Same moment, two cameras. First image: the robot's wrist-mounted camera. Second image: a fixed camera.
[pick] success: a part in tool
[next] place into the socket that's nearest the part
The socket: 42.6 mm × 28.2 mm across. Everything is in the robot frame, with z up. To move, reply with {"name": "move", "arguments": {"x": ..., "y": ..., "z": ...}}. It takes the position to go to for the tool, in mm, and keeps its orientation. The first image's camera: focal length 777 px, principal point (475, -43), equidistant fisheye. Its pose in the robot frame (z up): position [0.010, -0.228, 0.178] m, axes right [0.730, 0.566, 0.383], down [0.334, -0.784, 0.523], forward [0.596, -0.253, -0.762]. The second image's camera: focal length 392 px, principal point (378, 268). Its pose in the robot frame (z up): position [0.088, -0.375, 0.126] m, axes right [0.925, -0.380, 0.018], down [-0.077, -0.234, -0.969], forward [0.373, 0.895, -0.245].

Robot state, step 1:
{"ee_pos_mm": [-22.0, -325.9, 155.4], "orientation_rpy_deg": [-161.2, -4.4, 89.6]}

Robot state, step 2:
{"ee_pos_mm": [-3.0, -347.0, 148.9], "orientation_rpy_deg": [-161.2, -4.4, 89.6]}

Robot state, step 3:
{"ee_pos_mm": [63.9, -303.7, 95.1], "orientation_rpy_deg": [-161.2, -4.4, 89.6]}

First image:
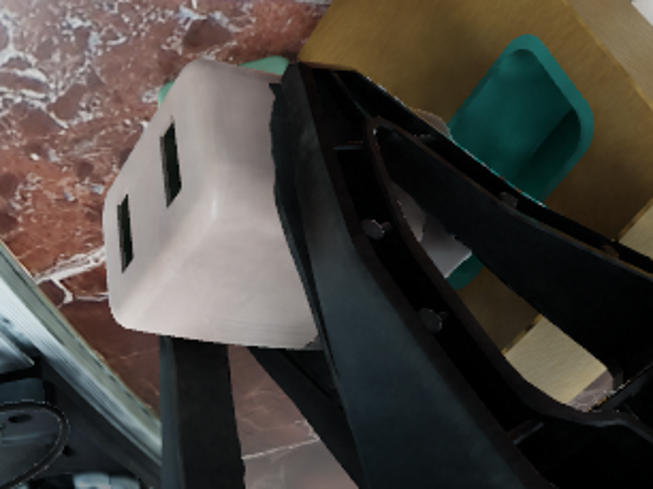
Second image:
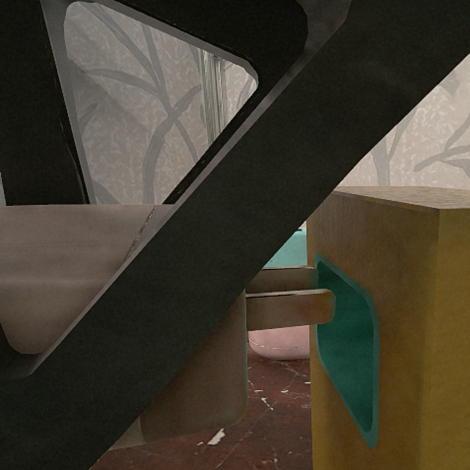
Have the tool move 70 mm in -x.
{"name": "move", "arguments": {"x": -6.1, "y": -303.7, "z": 95.1}}

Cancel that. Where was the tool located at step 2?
[-3.0, -347.0, 148.9]

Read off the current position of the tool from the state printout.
[63.9, -303.7, 95.1]
